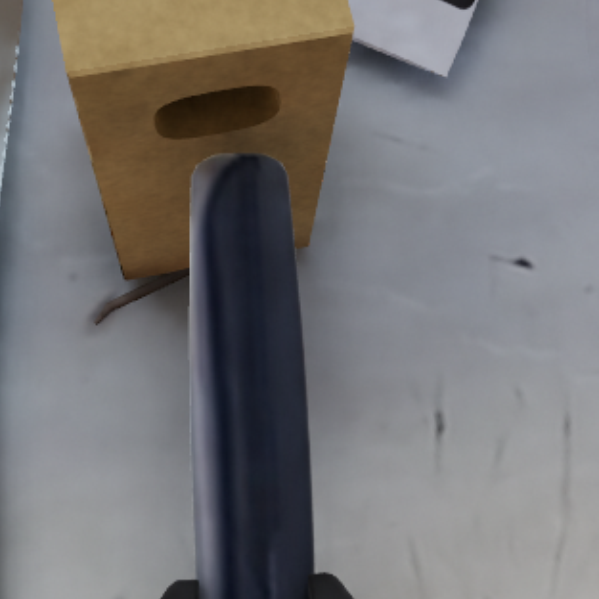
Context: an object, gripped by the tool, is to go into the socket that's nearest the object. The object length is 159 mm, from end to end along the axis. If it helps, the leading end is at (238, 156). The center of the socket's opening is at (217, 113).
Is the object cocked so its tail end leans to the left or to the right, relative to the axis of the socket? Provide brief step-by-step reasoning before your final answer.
Leading end at (238, 156)
50 mm back along its center line: (254, 554)
If it were straight, that would be at (328, 543)
The difference has a component of 74.8 px to the left
At about 8.62 px/mm, that's 74.8 / 8.62 = 8.7 mm
Its tail end leans asin(8.7 / 50) = 10° that way, so its leading end points to the right
Final answer: left
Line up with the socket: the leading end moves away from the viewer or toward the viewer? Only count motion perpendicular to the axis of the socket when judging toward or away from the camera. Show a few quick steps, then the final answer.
Leading end at (238, 156), socket at (217, 113)
Gap along the axis ≈ 4.2 mm
Pushed straight in, it lands at (232, 127)
Its miss has a component of 17.4 px away from the viewer
Scale that way ≈ 3.74 px/mm
Offset = 17.4 / 3.74 = 4.7 mm
Final answer: toward
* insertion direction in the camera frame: [-0.23, -0.94, 0.24]
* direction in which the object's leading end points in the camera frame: [-0.05, -0.97, 0.24]
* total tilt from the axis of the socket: 10°
